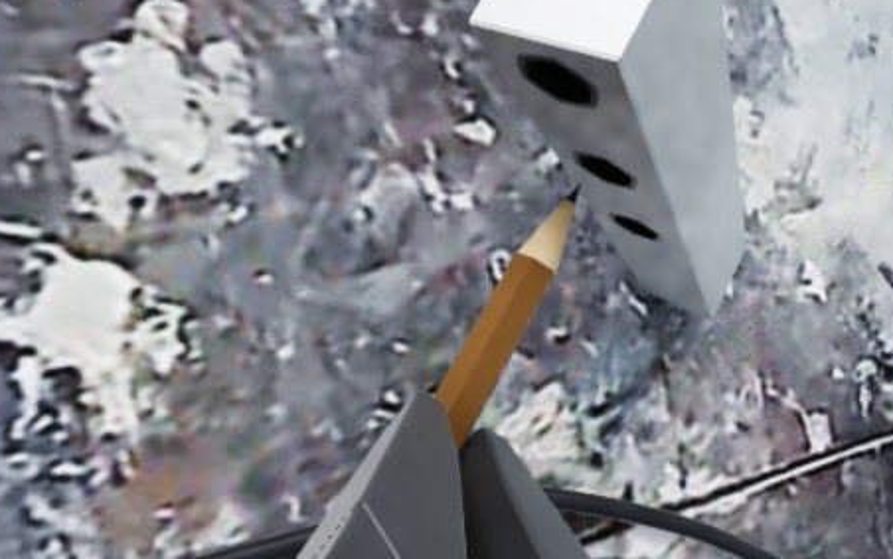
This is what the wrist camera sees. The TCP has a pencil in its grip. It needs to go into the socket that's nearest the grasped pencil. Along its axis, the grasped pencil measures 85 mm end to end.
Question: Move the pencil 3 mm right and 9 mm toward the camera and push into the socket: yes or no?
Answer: No. That move goes the wrong way. Tilt the pencil's rear end 5.2° away from the camera, pivoting on its leading end. Shift the pencil 3 mm right and 9 mm away from the camera. Then guide it straight in.
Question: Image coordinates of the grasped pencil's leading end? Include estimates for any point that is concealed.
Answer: [581, 181]
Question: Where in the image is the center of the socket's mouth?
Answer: [604, 170]
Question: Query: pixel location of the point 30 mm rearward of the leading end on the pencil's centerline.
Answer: [485, 354]
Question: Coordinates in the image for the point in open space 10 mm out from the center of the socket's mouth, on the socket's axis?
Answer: [578, 221]
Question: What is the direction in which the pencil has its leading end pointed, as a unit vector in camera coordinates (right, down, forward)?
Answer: [0.50, -0.83, 0.25]
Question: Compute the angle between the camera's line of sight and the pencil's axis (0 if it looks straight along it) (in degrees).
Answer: 69.8°
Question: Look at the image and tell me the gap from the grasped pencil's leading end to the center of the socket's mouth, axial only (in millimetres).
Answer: 6 mm
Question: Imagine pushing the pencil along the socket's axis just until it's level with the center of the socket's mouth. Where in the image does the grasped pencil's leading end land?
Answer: [598, 148]
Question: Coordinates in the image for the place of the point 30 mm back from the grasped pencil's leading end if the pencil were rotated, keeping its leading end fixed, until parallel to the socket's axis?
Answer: [489, 356]
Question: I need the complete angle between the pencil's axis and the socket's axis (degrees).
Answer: 5.3°
